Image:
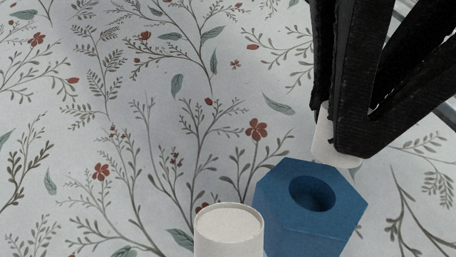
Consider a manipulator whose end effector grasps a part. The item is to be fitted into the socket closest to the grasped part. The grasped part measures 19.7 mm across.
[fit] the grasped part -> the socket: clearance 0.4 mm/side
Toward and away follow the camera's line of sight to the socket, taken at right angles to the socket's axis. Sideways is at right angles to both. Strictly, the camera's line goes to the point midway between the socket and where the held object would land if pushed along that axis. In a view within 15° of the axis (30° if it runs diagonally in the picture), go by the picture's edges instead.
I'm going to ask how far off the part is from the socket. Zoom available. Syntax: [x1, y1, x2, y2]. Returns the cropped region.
[240, 117, 380, 257]
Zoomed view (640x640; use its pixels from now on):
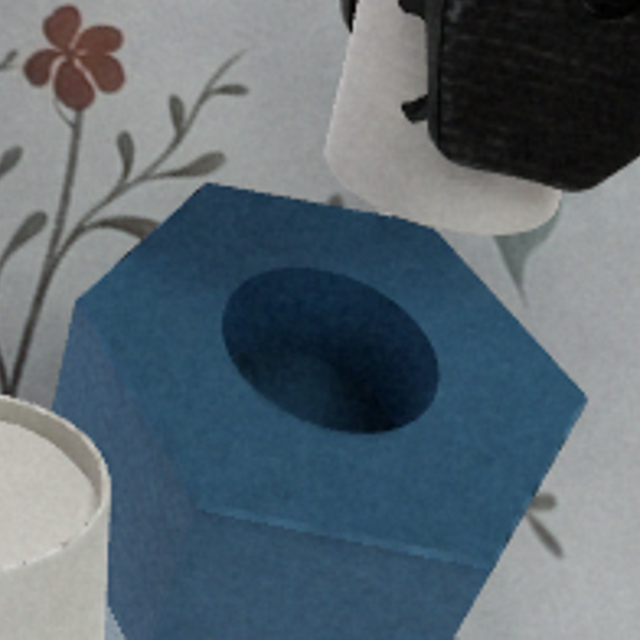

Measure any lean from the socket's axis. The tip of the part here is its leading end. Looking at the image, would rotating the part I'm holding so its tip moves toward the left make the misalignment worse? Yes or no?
No

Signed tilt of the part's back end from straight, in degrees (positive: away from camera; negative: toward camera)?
+9°

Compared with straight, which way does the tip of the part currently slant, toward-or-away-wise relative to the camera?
Toward the camera

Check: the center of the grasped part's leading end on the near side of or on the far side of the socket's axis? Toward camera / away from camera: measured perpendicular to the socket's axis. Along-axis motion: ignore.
Far side

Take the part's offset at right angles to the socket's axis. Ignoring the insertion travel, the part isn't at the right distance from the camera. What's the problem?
It's too far from the camera.

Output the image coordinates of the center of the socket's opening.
(329, 345)

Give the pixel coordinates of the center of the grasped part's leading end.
(438, 174)

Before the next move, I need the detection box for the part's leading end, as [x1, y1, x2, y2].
[325, 121, 556, 236]

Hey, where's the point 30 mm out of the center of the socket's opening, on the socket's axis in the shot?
(424, 98)

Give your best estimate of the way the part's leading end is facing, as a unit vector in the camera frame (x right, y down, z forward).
[-0.07, 0.90, 0.43]

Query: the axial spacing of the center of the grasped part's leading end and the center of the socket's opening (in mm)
19.7 mm

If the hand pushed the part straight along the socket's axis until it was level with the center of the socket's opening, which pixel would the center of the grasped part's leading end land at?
(375, 326)
